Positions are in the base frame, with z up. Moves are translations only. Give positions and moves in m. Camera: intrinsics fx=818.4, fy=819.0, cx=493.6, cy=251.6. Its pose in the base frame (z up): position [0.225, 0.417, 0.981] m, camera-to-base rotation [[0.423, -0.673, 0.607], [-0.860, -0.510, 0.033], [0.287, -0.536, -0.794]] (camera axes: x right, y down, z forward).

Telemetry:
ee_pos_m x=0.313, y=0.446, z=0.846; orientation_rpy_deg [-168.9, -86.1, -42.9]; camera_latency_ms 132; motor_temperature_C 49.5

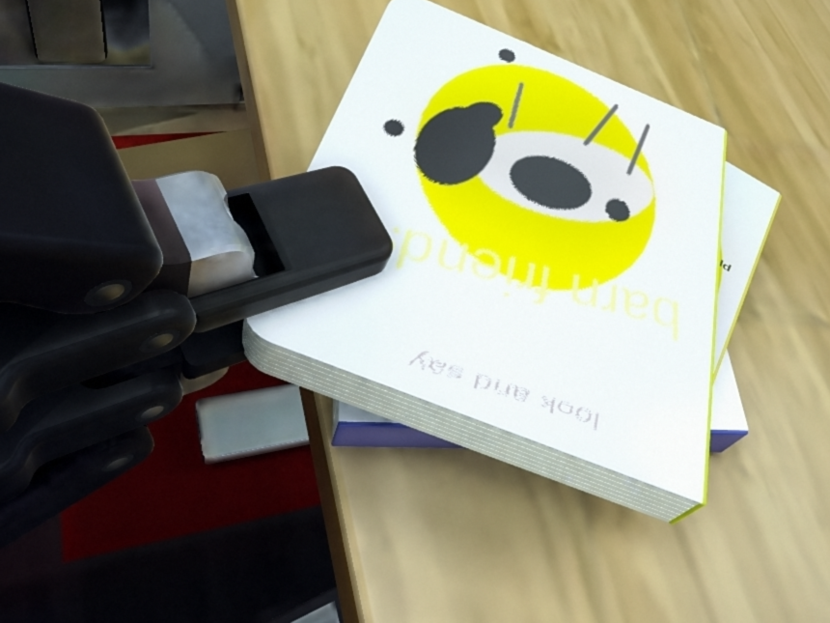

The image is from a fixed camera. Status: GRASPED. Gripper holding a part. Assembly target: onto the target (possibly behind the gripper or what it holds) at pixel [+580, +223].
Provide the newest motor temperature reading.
49.5 C
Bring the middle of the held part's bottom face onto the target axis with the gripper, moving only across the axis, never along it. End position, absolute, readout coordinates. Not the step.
x=0.337, y=0.434, z=0.846
